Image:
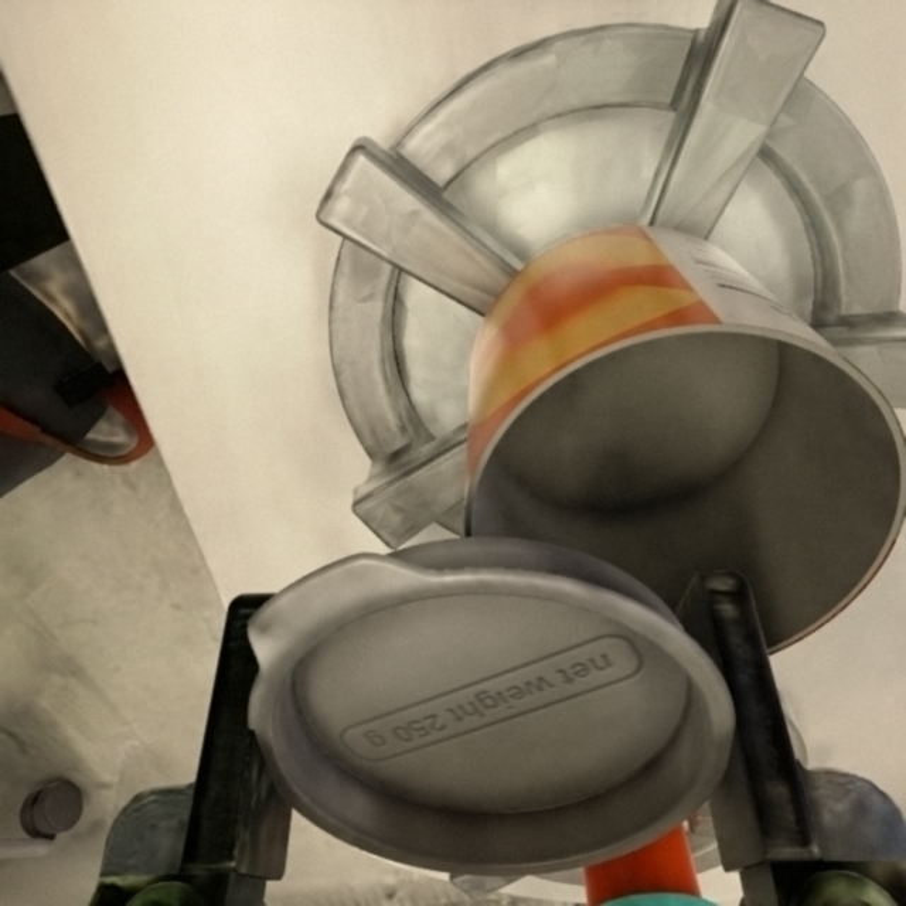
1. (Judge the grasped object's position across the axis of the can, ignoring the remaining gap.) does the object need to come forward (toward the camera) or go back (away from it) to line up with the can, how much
forward, 14.1 mm

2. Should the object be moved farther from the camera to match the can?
No

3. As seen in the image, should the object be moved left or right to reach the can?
Right

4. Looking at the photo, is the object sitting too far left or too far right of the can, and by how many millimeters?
Too far left, 32.0 mm

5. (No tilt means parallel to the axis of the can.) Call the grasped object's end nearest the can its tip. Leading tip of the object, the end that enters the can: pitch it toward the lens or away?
Away

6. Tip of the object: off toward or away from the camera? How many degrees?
Toward, 2°
